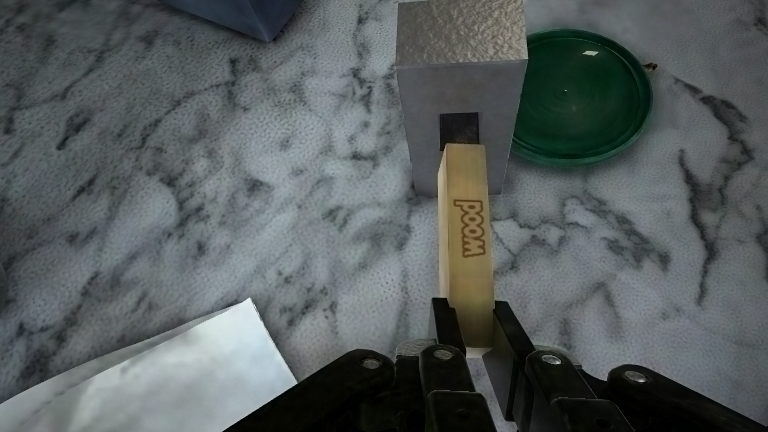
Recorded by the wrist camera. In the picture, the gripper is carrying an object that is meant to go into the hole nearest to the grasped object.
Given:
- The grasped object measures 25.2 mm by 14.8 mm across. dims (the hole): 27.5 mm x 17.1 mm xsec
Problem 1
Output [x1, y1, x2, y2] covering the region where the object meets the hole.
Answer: [230, 2, 660, 432]
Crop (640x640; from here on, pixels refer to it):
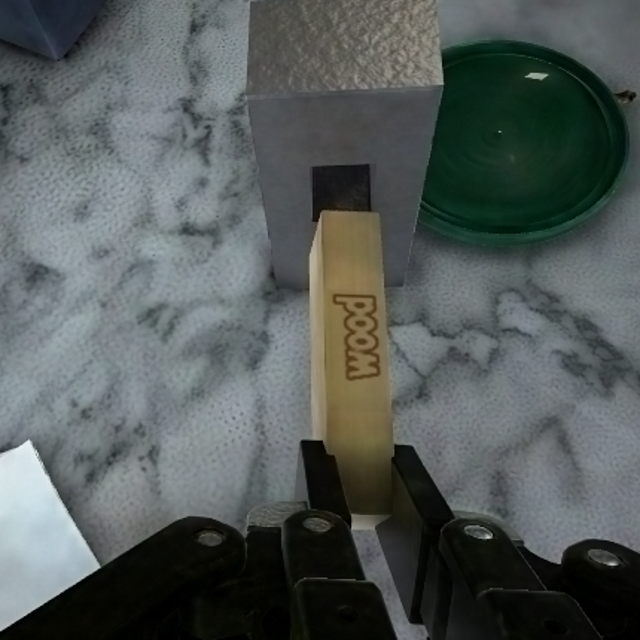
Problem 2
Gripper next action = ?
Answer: Roll the object 9° counterclockwise, as seen from its rear end. Then guide it straight in.
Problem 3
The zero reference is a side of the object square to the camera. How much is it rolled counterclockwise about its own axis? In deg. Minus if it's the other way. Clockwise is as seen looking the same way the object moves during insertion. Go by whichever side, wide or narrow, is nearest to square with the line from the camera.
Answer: -11
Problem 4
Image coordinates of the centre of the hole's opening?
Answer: [342, 195]
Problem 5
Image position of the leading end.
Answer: [342, 235]
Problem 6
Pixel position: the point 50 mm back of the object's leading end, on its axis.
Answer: [349, 417]
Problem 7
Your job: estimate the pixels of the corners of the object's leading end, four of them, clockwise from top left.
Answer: [321, 209], [379, 211], [360, 258], [308, 256]
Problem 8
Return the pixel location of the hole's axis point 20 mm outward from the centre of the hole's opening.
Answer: [343, 259]
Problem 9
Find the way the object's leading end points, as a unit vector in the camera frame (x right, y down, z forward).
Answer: [0.03, -0.92, 0.40]
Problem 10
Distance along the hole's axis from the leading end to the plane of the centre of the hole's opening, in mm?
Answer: 12 mm
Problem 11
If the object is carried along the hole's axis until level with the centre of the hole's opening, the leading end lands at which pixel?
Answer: [341, 196]
